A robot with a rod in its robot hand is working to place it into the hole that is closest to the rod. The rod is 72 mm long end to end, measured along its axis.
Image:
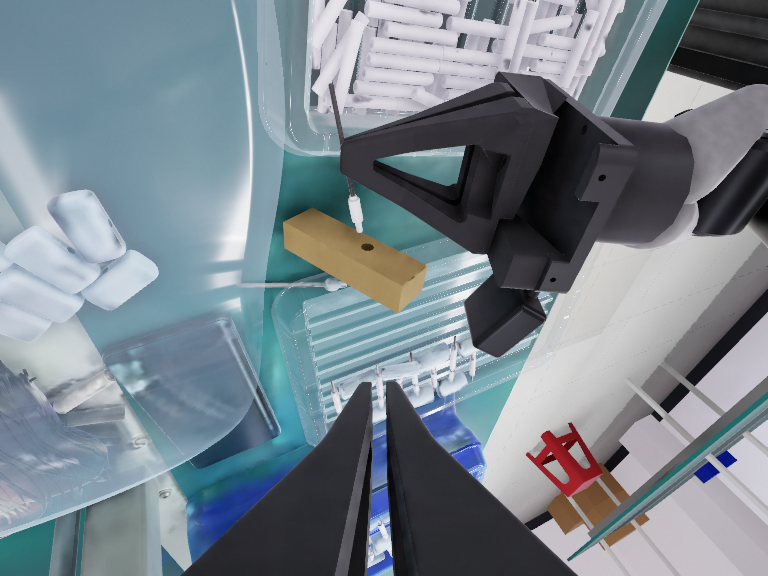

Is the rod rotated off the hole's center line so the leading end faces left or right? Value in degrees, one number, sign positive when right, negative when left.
14
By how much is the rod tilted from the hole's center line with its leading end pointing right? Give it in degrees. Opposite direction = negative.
14
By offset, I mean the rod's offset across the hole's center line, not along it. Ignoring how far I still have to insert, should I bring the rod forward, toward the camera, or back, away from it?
I should bring it forward.
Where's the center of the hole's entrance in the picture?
(367, 247)
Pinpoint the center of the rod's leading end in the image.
(359, 231)
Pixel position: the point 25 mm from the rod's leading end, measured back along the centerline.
(351, 187)
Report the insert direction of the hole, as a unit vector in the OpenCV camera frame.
[-0.11, 0.76, 0.64]
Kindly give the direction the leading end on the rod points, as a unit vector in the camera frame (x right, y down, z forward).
[0.13, 0.76, 0.64]
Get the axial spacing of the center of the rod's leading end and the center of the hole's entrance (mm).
6.9
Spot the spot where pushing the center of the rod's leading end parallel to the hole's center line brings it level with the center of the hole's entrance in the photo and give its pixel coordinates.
(359, 242)
